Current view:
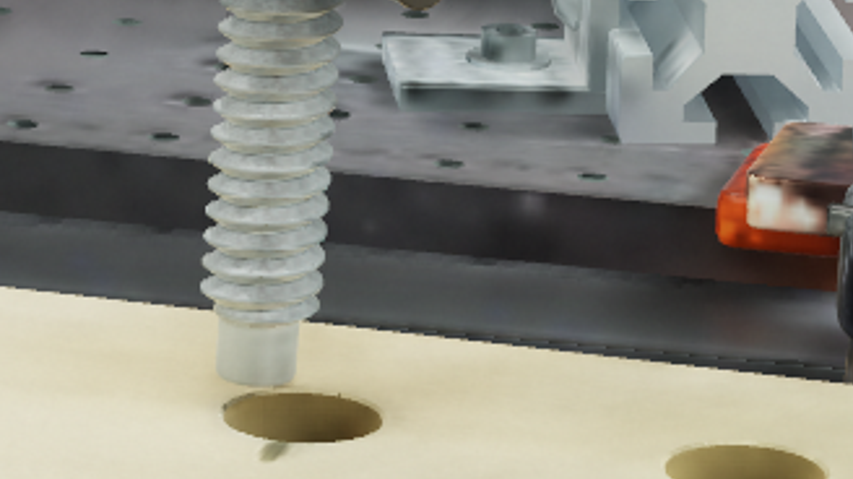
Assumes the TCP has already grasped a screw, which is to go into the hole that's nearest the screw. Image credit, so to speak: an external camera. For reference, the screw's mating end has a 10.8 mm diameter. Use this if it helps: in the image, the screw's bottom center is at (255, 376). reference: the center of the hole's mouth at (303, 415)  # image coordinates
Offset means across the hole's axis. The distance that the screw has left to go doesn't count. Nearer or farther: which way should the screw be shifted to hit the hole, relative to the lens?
Nearer
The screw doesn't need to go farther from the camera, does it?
No, it doesn't.
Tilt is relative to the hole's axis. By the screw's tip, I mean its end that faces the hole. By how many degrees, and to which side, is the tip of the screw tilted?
2° to the left
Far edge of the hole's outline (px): (303, 389)
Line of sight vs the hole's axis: 71°
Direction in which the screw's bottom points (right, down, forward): [-0.09, 0.95, 0.29]
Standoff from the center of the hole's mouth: 2.5 mm
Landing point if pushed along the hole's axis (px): (254, 402)
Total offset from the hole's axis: 5.5 mm
